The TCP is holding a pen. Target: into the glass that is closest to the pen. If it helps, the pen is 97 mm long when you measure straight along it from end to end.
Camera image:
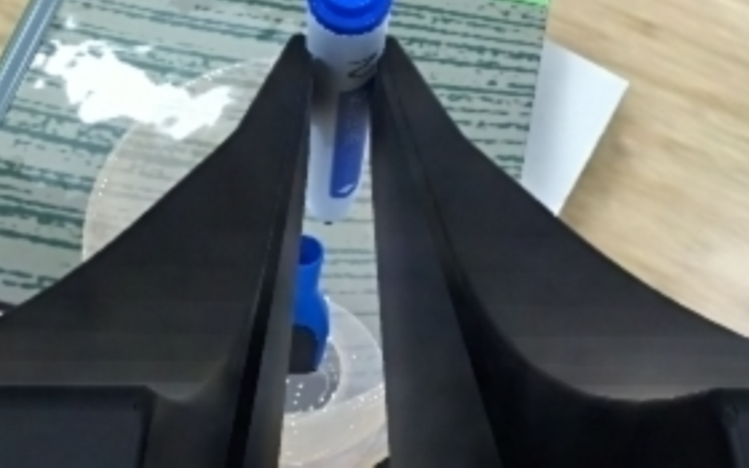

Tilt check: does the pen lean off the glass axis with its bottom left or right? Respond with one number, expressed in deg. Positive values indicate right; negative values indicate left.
-1

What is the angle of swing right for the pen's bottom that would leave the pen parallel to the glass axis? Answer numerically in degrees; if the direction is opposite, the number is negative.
1

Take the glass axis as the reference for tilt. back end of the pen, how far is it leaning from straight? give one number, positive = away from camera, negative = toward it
-6°
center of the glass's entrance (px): (283, 222)
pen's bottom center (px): (328, 219)
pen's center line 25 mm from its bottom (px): (332, 179)
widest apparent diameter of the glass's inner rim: 373 px
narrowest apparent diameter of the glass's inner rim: 345 px
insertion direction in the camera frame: [-0.07, 0.54, 0.84]
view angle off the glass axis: 23°
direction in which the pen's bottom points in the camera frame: [-0.09, 0.44, 0.89]
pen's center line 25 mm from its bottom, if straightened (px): (329, 165)
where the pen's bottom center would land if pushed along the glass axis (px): (328, 228)
